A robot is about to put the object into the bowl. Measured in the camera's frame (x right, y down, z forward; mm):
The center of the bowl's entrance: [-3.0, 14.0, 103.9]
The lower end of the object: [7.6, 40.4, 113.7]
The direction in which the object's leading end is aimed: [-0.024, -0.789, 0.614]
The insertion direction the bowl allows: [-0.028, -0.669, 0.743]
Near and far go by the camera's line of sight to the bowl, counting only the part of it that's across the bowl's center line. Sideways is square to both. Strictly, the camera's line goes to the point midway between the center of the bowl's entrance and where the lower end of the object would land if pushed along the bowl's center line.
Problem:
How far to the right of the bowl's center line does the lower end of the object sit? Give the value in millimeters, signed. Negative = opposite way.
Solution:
9.1

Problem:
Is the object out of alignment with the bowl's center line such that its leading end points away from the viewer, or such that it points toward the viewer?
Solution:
toward

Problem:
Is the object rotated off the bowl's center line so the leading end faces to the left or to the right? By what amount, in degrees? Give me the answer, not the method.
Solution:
right, 0.7 deg

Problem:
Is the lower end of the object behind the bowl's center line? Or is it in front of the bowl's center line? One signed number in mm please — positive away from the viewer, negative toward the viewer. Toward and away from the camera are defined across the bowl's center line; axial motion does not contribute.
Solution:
26.6
